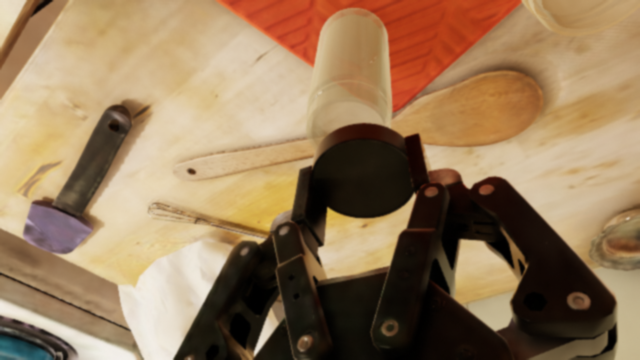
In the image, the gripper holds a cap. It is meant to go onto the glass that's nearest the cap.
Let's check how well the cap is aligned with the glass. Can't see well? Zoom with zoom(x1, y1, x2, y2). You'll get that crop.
zoom(280, 60, 470, 250)
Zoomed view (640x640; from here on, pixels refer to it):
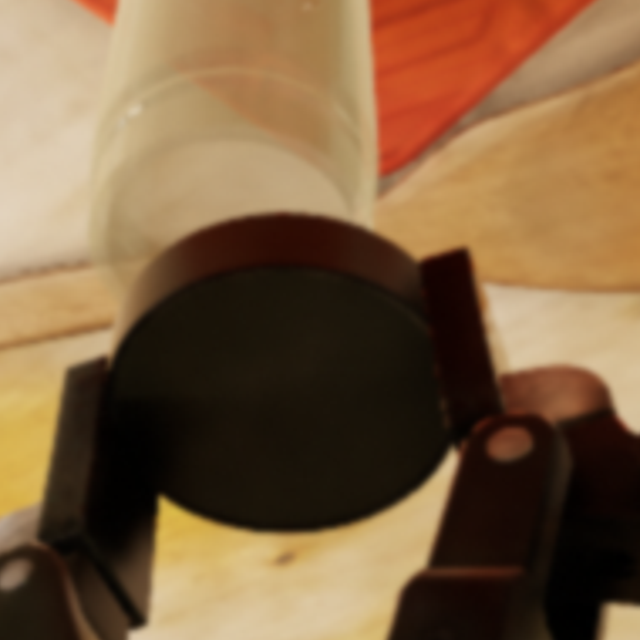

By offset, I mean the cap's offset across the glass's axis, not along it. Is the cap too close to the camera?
No.

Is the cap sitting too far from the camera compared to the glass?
Yes

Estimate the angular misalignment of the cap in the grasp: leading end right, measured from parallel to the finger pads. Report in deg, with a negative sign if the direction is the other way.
1

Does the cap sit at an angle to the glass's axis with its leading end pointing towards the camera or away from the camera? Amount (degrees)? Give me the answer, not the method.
away, 4°

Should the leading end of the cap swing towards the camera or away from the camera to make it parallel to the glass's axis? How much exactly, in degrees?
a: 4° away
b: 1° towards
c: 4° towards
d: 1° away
c

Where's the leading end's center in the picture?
(282, 356)

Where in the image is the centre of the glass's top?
(229, 245)

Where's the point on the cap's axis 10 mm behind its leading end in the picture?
(281, 401)

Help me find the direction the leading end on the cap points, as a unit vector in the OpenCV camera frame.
[0.09, -0.66, 0.75]

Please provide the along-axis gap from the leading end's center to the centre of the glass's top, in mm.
21.4 mm

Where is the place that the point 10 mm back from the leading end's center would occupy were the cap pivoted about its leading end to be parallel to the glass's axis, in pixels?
(281, 405)

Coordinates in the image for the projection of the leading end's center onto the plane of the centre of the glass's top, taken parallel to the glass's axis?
(283, 263)
